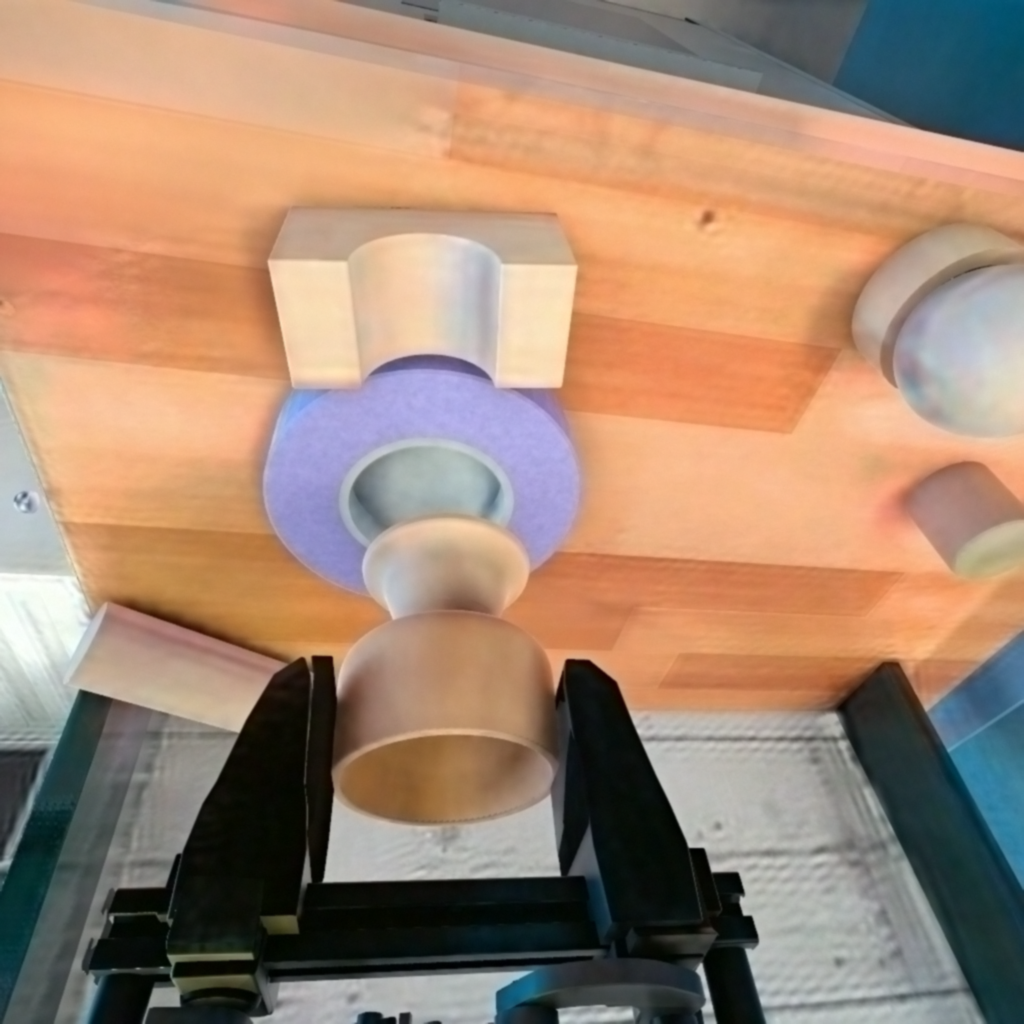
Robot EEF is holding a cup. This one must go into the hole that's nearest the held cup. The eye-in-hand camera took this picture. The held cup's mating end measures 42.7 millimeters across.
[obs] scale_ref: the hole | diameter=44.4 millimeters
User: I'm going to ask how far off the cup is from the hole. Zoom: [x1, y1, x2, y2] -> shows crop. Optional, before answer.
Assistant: [130, 410, 630, 910]
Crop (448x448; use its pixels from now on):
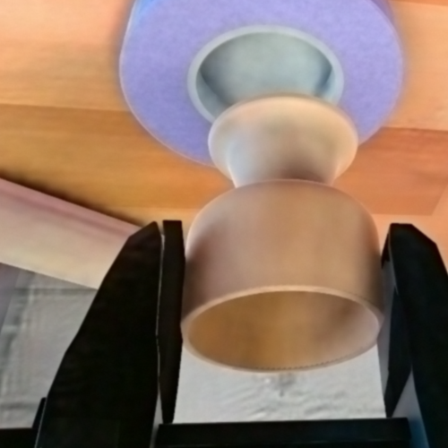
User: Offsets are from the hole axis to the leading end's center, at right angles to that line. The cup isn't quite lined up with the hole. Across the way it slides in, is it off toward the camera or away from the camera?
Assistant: toward
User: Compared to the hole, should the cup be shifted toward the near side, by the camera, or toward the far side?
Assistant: Toward the far side, 2 mm.
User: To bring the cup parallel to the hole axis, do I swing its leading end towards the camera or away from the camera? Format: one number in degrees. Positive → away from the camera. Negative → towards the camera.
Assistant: 1
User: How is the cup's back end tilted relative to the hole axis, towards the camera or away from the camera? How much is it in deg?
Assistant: Away, 1 deg
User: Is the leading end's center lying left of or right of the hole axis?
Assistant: Right
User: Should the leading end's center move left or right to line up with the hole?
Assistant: Left
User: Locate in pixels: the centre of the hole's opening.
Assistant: (266, 86)
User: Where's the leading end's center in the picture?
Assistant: (284, 143)
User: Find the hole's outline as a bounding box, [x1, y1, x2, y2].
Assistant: [195, 32, 335, 133]
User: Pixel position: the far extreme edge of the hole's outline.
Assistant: (268, 133)
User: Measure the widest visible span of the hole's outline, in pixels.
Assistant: 140 px
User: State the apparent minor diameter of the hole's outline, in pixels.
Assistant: 101 px
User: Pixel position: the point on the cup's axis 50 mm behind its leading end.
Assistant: (284, 311)
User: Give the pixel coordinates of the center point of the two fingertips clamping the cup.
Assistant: (286, 256)
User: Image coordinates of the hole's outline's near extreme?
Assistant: (264, 31)
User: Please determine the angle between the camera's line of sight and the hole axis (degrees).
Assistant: 43 deg
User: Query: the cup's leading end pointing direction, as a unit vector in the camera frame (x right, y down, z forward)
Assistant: [-0.07, -0.71, 0.70]
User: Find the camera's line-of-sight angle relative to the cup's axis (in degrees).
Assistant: 50 deg
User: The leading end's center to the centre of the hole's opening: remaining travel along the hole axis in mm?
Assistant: 26 mm
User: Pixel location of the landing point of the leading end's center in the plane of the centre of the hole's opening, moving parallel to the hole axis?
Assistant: (281, 82)
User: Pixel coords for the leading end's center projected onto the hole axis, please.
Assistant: (267, 147)
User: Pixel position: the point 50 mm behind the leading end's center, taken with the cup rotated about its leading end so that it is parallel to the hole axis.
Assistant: (290, 308)
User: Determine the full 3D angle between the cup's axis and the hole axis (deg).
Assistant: 2 deg
